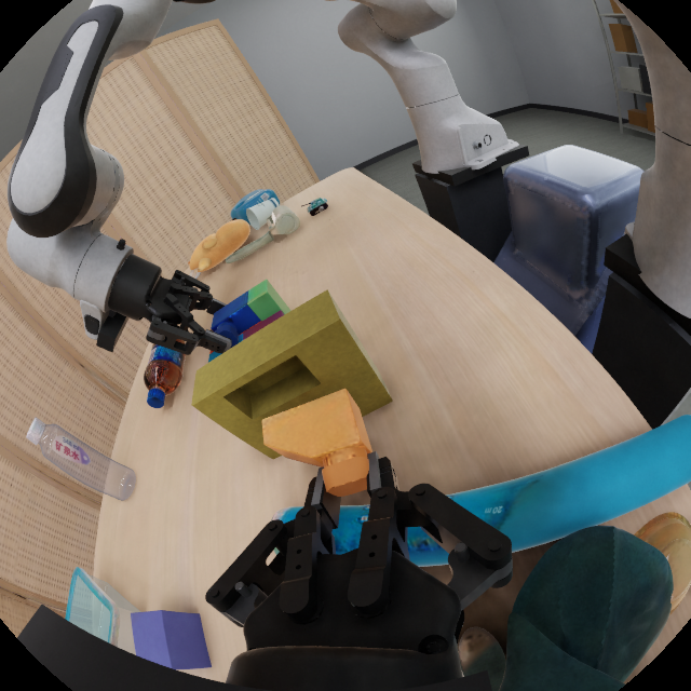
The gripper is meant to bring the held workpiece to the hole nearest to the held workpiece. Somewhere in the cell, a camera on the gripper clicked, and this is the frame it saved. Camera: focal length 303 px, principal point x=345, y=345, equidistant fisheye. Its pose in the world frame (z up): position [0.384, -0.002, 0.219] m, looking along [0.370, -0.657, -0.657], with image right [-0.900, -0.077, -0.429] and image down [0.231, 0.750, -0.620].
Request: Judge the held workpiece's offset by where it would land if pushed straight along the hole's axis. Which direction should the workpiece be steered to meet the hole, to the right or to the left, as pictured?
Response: It should be steered to the left.
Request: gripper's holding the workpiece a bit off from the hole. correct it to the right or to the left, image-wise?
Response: to the left
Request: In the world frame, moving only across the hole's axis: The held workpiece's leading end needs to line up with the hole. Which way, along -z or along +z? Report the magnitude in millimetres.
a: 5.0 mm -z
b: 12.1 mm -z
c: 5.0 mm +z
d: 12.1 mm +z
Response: d
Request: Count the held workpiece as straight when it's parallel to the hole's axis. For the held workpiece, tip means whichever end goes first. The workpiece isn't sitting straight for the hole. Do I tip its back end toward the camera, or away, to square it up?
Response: Toward
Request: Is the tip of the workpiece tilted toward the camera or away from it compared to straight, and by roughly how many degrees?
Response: Toward the camera, 8°
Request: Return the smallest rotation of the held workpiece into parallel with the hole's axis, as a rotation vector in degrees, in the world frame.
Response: [6, 2, 4]
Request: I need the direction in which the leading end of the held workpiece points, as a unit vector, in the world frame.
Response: [0.28, -0.95, 0.12]
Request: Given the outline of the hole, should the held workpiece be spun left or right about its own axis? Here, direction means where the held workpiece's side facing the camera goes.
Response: Left
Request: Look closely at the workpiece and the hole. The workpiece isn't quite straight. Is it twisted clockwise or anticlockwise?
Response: clockwise
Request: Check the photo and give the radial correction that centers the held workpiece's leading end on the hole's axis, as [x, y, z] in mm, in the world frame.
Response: [20.3, 7.7, 12.1]
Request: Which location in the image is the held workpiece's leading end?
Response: x=311, y=414
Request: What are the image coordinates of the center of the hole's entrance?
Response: x=271, y=390
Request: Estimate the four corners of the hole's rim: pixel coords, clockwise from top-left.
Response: x=222, y=397, x=295, y=354, x=321, y=383, x=252, y=419
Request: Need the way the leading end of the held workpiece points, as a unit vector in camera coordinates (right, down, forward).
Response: [-0.23, -0.72, 0.65]
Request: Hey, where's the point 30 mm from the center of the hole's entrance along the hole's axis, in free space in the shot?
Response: x=275, y=423
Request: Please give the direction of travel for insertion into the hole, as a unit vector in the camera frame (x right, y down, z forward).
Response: [-0.25, -0.62, 0.75]
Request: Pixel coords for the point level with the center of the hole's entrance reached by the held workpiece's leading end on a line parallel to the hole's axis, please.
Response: x=305, y=386
